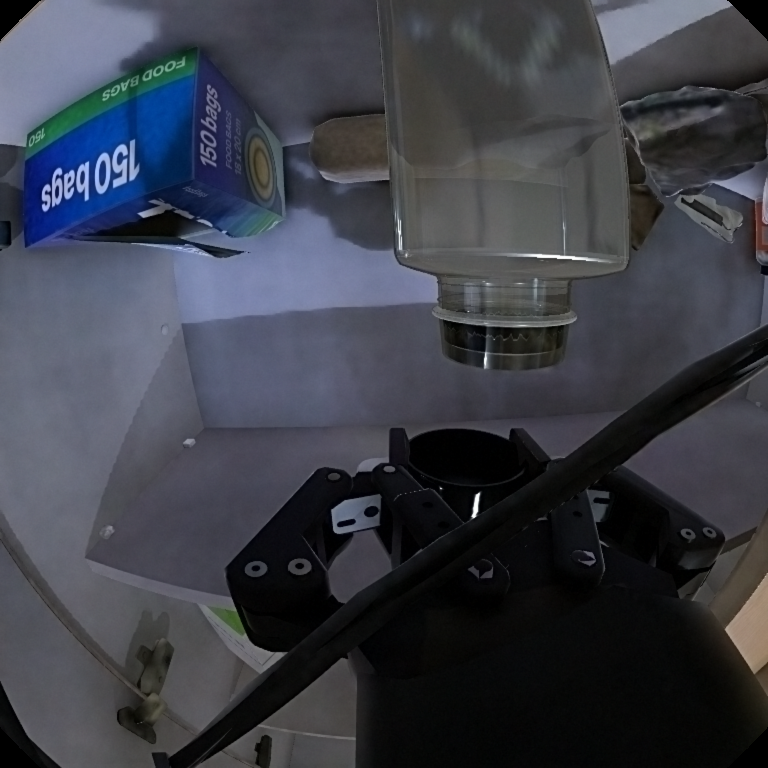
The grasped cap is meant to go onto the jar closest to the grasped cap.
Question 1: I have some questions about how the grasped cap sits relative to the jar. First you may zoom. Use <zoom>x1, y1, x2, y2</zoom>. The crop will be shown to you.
<zoom>350, 290, 670, 610</zoom>
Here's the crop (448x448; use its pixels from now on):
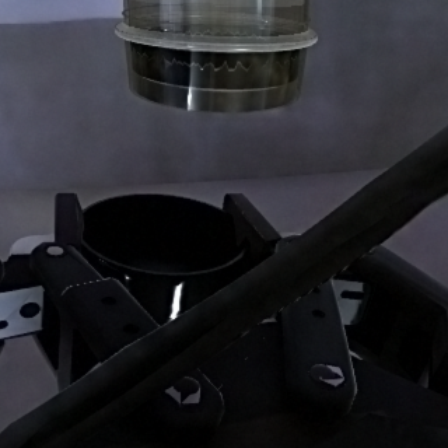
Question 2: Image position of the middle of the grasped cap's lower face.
[162, 227]
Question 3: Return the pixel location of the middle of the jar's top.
[214, 87]
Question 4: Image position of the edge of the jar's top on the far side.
[211, 67]
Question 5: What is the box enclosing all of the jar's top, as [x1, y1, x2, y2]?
[128, 67, 300, 114]
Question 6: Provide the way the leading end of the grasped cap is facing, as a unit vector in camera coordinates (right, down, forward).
[0.02, -0.96, -0.28]
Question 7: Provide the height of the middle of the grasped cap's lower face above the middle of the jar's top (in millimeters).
42.7 mm
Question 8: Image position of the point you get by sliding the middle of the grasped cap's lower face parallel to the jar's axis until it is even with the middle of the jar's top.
[167, 91]
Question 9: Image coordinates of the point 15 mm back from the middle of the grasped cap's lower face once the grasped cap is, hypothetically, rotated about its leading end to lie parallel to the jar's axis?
[160, 268]
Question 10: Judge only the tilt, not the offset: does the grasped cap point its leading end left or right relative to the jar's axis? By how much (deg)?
Right, 3.0°
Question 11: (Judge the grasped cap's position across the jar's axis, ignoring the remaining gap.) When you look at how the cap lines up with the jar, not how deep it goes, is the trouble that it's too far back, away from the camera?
No
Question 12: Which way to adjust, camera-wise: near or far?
Far.
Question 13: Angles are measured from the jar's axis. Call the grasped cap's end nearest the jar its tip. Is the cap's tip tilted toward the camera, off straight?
No.
